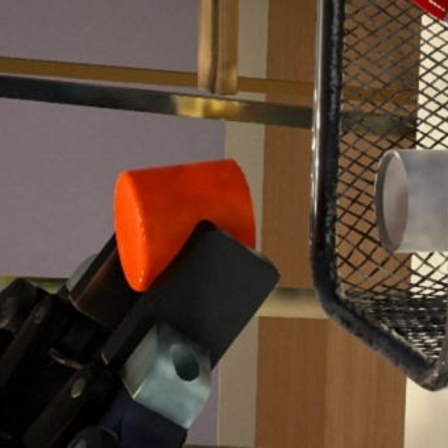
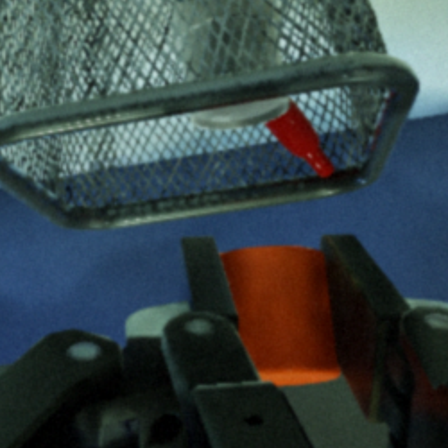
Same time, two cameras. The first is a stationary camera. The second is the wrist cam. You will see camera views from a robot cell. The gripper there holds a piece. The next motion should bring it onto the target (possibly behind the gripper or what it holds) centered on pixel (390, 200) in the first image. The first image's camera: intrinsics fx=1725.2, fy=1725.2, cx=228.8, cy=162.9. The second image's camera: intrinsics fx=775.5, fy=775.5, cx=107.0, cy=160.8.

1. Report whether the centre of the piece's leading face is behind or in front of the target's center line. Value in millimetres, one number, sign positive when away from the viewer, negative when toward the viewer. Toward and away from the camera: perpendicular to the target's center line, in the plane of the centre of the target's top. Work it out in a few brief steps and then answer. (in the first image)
The first image: leading end at (237, 218), target at (390, 200)
The second image: leading end at (263, 261), target at (239, 113)
Let g be the gap along the axis, d the offset away from the first image's camera, and s the offset downward in the first image
s ≈ 3.8 mm
In the first image it looks 34.1 mm out along the axis: 0.94 g + 0.33 d = 34.1
In the second image it looks 0.0 mm across the axis (right is positive): 0.99 d - 0.17 s = 0.0
Solving: g = 36.0 mm, d = 0.7 mm
Final answer: 0.7

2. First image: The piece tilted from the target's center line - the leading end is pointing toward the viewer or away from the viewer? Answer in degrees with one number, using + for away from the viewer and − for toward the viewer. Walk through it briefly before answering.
Leading end at (237, 218)
20 mm back along its center line: (150, 228)
If it were straight, that would be at (149, 219)
The difference has a component of 0.7 px toward the viewer
At about 0.91 px/mm, that's 0.7 / 0.91 = 0.8 mm
Its rear end leans asin(0.8 / 20) = 2° that way, so its leading end points away from the viewer
Final answer: 2

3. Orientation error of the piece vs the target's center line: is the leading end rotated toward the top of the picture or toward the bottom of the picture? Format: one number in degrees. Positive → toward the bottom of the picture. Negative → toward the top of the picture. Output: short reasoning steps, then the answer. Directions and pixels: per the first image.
Leading end at (237, 218)
20 mm back along its center line: (150, 228)
If it were straight, that would be at (149, 219)
The difference has a component of 9.3 px toward the bottom of the picture
At about 4.53 px/mm, that's 9.3 / 4.53 = 2.1 mm
Its rear end leans asin(2.1 / 20) = 6° that way, so its leading end points toward the top of the picture
Final answer: -6
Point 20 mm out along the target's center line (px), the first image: (306, 201)
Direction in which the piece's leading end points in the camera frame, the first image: [0.95, -0.10, 0.28]
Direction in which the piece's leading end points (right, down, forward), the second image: [-0.02, -0.93, 0.37]
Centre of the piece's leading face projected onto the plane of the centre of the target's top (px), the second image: (238, 108)
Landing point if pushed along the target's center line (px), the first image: (389, 217)

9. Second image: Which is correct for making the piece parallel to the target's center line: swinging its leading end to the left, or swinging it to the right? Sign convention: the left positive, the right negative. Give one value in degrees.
3

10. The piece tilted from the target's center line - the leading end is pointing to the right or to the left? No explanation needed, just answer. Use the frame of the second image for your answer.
Right
